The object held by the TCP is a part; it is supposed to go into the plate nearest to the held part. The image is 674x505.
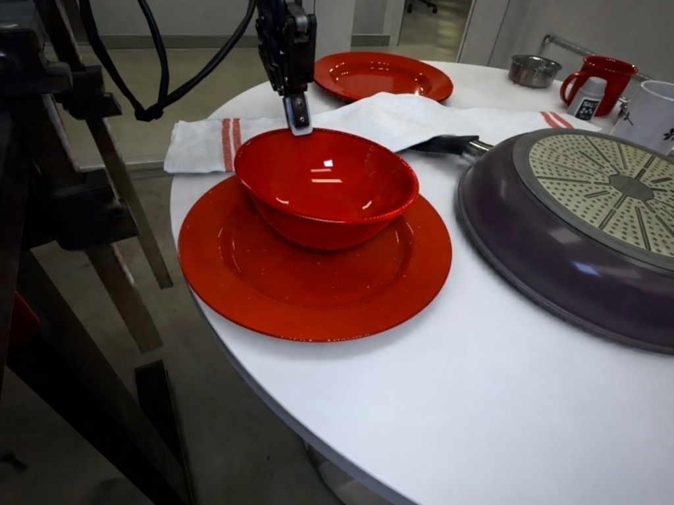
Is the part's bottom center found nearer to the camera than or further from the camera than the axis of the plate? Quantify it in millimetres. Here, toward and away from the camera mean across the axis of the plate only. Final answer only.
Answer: further, 9.6 mm
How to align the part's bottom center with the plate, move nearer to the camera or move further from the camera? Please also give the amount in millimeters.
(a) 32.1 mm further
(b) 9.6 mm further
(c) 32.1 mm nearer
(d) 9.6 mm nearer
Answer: d
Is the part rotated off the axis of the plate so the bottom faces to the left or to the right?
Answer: left
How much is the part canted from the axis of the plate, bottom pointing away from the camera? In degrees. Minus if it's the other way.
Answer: -3
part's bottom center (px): [320, 217]
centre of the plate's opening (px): [317, 227]
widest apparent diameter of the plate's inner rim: 260 px
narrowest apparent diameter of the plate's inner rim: 172 px
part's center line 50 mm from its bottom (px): [328, 172]
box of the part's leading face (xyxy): [270, 189, 369, 250]
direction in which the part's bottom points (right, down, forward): [-0.16, 0.75, 0.65]
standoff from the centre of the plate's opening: 4.9 mm
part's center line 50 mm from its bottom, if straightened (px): [323, 173]
